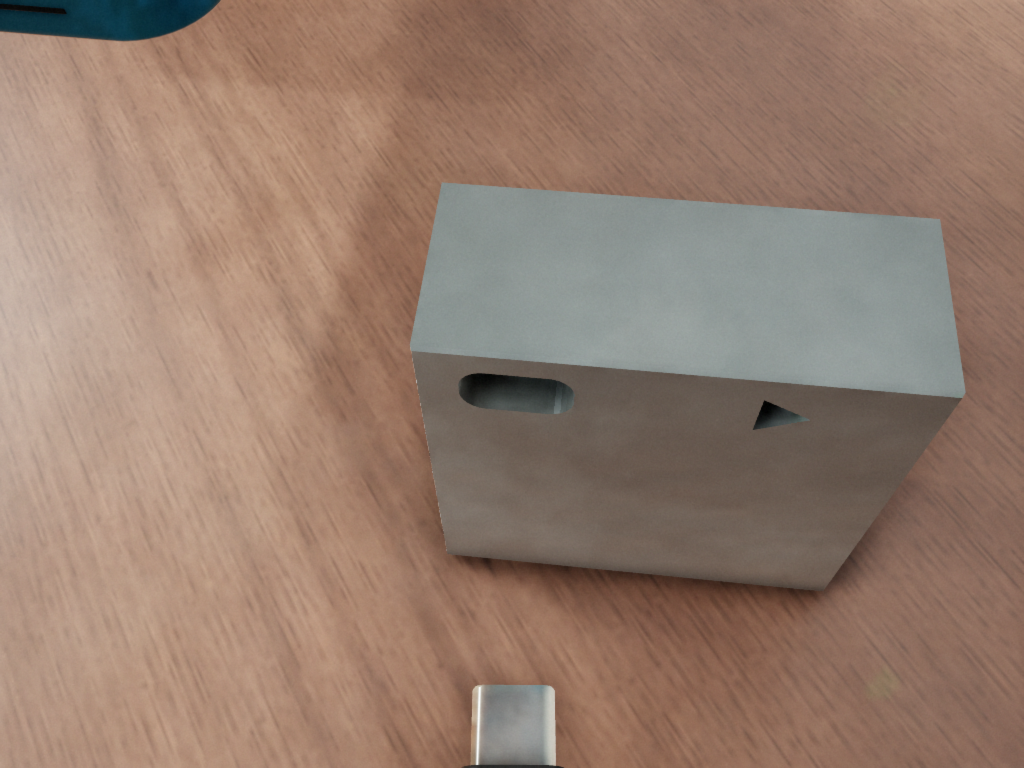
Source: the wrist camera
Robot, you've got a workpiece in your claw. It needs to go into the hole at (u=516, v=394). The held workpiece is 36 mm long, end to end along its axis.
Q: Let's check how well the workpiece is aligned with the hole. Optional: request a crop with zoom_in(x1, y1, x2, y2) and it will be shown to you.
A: zoom_in(210, 148, 830, 768)
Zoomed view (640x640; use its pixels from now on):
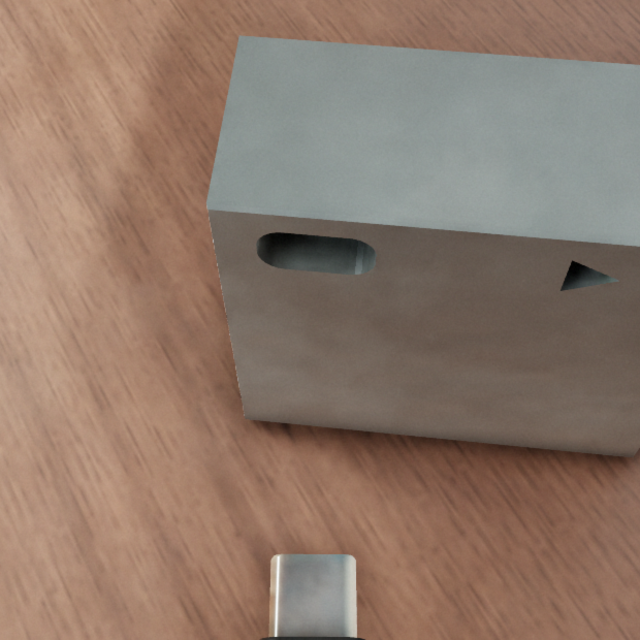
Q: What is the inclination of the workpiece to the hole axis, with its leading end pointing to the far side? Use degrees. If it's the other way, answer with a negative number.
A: 1
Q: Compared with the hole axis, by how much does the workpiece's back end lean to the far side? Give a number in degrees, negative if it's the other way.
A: -1
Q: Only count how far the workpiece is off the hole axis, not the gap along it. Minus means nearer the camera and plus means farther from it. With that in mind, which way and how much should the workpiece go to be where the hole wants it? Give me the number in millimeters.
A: -14.0 mm
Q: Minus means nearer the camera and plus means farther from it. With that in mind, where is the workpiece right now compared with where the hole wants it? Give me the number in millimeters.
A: +14.0 mm
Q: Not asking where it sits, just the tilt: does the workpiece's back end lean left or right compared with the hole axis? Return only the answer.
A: Right
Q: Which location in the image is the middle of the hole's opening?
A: (316, 254)
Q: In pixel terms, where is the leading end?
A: (313, 557)
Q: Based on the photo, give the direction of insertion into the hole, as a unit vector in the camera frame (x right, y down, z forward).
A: [0.11, -0.85, 0.52]
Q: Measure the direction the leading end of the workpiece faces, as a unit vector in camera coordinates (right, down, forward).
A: [0.01, -0.85, 0.53]
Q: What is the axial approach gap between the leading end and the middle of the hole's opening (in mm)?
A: 26.0 mm
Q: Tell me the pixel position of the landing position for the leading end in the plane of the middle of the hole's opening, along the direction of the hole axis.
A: (338, 321)
